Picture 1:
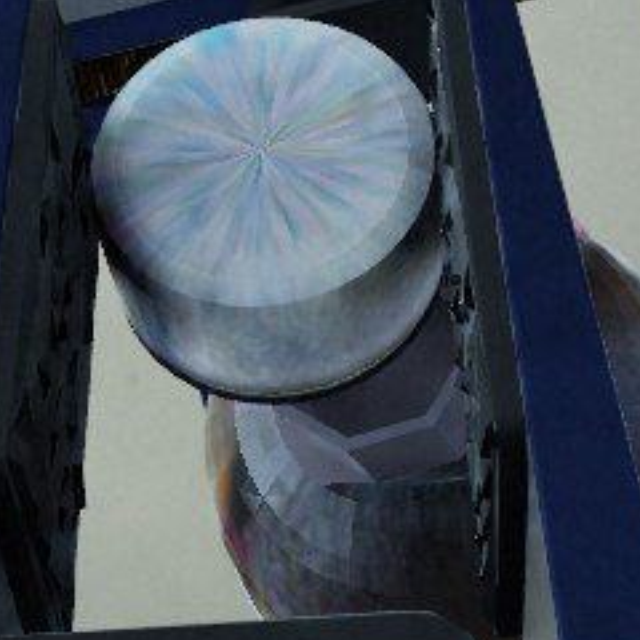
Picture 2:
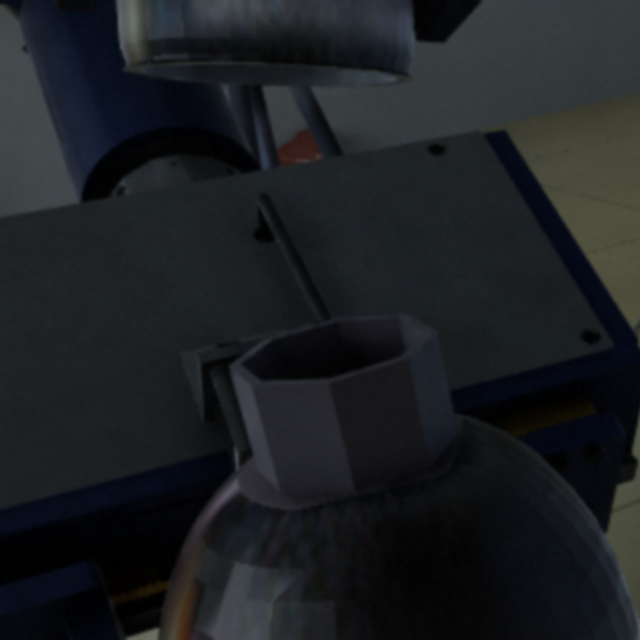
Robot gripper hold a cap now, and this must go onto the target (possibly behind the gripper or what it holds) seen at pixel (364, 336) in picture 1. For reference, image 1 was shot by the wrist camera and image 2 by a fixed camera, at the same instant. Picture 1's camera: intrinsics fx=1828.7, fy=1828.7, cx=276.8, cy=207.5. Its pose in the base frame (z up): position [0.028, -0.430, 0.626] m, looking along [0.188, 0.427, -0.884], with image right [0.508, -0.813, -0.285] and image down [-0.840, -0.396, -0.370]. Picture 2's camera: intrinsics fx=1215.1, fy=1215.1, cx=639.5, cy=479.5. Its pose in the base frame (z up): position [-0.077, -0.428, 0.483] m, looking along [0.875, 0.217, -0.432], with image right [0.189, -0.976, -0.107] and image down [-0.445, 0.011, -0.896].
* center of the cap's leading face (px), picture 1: (280, 254)
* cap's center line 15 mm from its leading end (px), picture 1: (263, 170)
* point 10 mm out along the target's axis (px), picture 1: (342, 307)
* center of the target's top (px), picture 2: (333, 347)
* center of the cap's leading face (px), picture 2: (272, 75)
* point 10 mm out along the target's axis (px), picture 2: (315, 271)
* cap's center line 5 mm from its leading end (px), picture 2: (270, 29)
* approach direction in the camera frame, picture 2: [0.11, 0.90, 0.43]
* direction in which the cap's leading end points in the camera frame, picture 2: [-0.01, 0.97, 0.24]
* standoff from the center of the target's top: 33.8 mm
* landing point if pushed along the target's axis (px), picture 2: (335, 352)
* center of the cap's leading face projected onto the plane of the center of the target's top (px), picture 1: (364, 358)
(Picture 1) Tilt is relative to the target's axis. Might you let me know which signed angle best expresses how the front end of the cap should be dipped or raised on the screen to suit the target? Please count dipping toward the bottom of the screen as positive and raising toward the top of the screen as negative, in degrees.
-8.9°
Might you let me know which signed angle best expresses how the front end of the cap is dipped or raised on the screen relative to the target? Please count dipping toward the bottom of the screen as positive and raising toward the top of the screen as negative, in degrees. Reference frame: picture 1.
+8.9°
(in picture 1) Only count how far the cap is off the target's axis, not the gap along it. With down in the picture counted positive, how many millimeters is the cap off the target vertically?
2.7 mm
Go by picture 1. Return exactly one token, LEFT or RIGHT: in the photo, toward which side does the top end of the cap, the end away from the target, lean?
RIGHT
